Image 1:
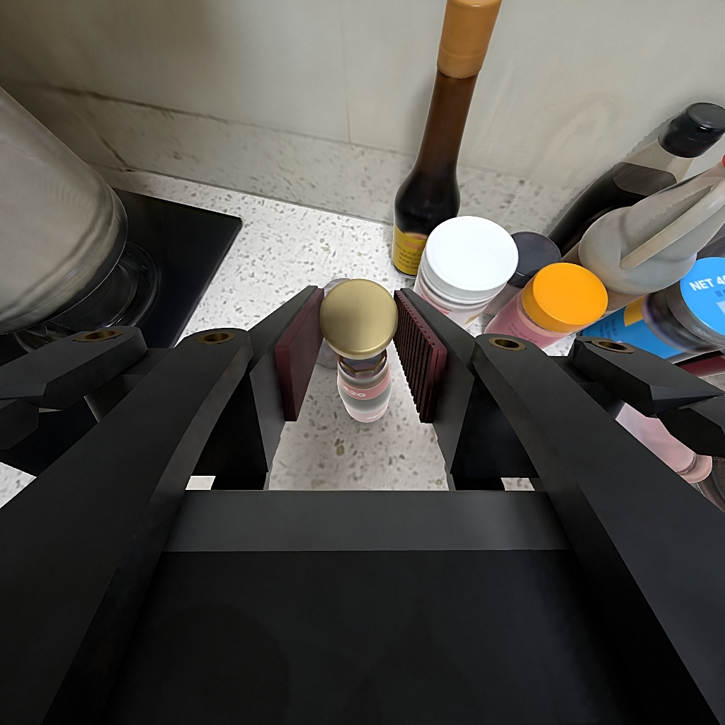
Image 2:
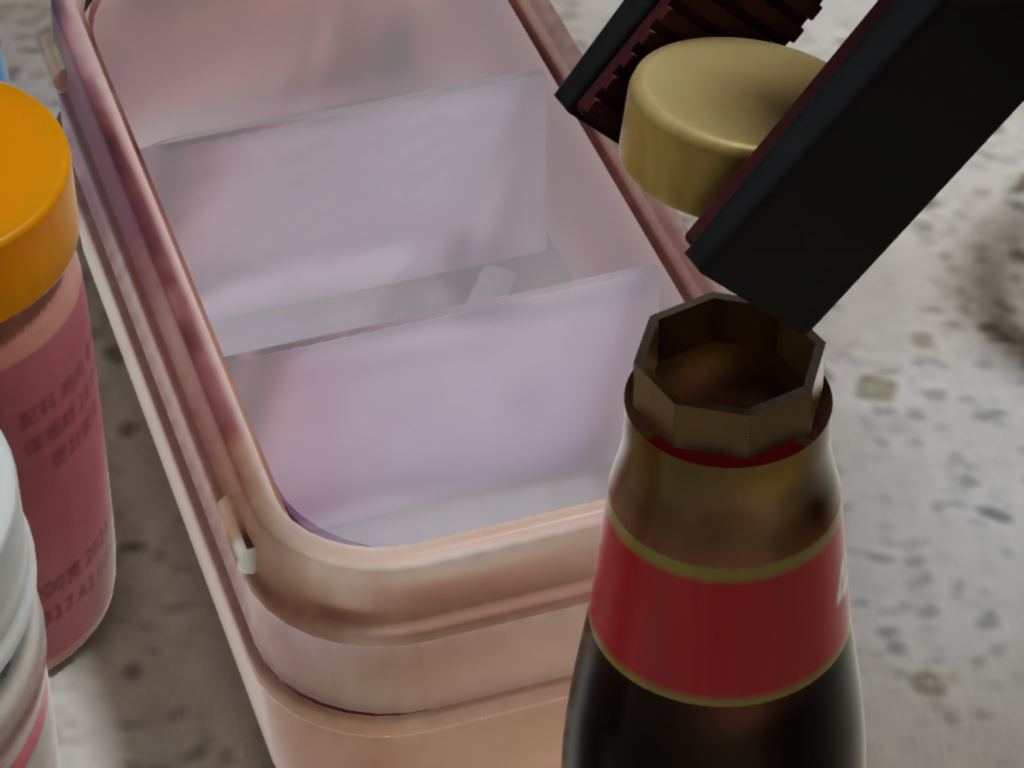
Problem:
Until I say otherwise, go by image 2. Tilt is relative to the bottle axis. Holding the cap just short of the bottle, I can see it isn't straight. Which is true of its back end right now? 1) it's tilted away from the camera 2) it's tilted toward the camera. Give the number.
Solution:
1
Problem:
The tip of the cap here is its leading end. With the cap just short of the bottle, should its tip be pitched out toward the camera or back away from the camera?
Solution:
Back away from the camera
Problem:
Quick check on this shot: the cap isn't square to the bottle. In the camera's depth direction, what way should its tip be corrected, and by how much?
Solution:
Away from the camera, 7°
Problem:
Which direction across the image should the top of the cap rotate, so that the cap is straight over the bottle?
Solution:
Left
